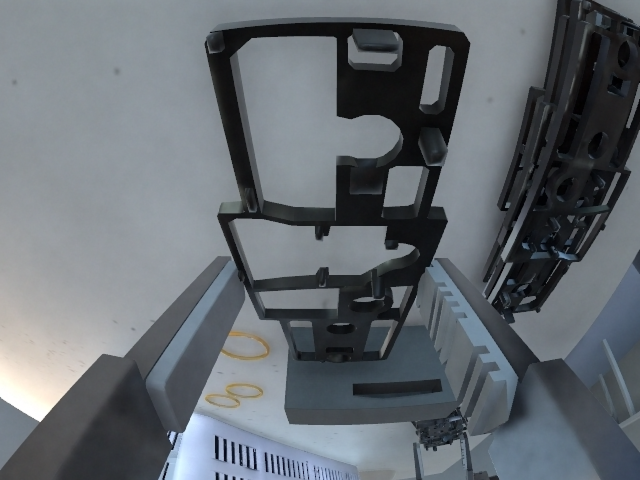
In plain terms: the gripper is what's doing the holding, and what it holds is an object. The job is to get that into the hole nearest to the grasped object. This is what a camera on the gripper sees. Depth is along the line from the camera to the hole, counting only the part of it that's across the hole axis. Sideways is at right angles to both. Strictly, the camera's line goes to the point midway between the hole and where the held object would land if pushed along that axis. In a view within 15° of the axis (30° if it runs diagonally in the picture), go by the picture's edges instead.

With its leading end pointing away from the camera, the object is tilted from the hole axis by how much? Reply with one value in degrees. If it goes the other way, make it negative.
+9

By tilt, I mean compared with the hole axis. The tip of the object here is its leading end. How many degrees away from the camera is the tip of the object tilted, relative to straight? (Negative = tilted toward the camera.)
9°

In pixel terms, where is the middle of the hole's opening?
(398, 389)

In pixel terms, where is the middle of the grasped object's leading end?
(340, 359)

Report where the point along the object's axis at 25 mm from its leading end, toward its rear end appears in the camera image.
(341, 337)

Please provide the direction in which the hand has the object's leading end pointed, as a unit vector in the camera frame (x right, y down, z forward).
[0.03, 0.62, 0.78]

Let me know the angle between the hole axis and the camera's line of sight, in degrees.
24

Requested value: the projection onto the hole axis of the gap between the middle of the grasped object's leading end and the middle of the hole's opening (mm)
17.5

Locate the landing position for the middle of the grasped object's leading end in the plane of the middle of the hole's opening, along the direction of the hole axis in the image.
(338, 375)
